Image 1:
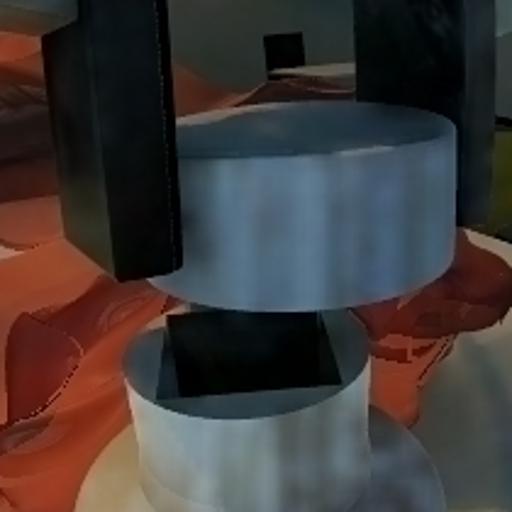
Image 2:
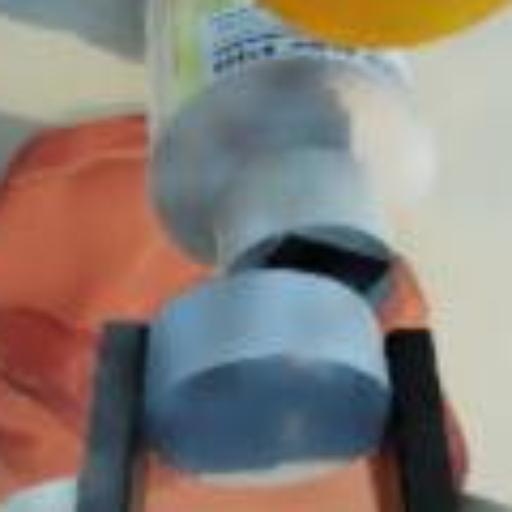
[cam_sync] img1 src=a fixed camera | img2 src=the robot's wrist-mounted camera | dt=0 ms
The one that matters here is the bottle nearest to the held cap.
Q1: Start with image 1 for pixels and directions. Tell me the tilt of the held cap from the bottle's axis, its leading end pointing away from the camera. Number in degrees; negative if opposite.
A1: -1.4
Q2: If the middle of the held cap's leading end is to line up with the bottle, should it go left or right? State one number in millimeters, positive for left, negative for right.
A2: 7
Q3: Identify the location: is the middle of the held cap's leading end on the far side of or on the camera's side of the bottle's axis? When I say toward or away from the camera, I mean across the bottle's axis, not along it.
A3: far side
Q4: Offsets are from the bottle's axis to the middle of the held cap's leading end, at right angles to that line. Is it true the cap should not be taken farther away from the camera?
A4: Yes
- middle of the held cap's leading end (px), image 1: (296, 243)
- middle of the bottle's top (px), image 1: (245, 345)
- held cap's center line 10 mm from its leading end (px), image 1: (290, 166)
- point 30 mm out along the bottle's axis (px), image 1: (219, 101)
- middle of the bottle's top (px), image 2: (310, 286)
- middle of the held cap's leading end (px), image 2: (260, 345)
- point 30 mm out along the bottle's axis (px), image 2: (339, 438)
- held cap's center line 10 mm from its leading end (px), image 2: (266, 397)
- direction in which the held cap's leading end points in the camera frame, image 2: [-0.06, -0.72, 0.69]
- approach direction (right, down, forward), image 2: [-0.06, -0.71, 0.71]
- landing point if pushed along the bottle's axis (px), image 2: (254, 298)
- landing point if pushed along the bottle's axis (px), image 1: (300, 315)
